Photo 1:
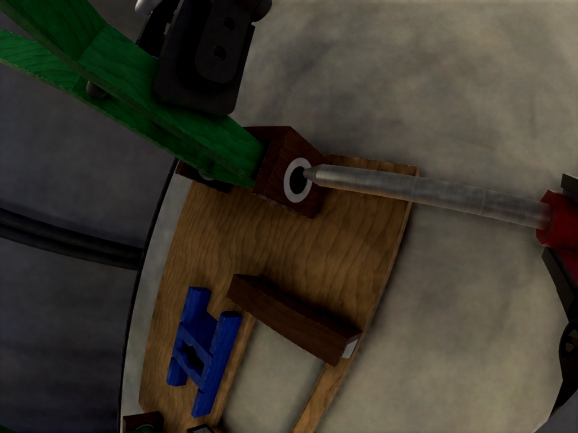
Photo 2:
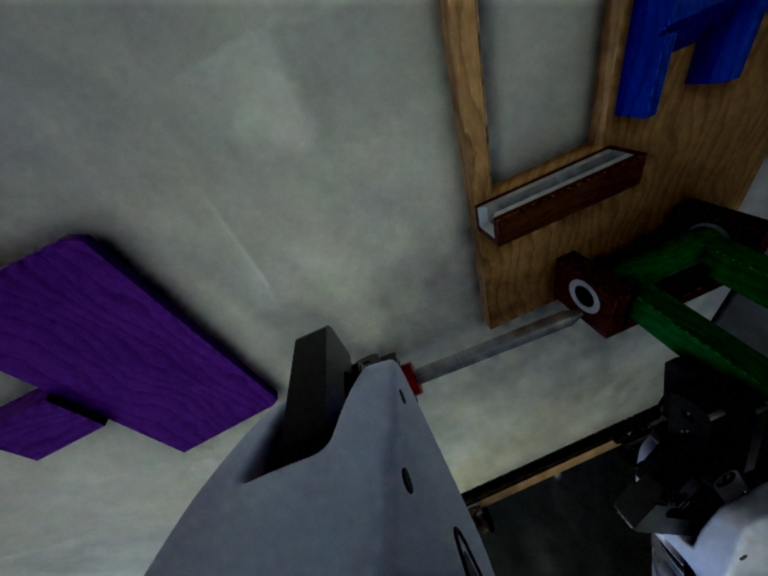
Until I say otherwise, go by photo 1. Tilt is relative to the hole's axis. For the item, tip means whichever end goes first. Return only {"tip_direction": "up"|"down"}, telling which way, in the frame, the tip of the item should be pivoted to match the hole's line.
{"tip_direction": "up"}

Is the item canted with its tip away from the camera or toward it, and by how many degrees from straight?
Tip toward the camera, 6°

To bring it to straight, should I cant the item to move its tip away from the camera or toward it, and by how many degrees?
Tip away from the camera, 6°

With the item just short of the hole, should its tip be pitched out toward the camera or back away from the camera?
Back away from the camera

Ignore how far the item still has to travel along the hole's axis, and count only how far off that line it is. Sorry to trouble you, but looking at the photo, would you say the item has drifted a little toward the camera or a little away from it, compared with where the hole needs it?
toward

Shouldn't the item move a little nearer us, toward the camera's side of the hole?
No

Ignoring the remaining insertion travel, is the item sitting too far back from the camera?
No.

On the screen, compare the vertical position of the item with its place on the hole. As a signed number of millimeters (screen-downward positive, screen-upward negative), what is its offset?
-3.6 mm

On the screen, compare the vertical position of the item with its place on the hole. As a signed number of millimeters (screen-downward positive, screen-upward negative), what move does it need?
+3.6 mm
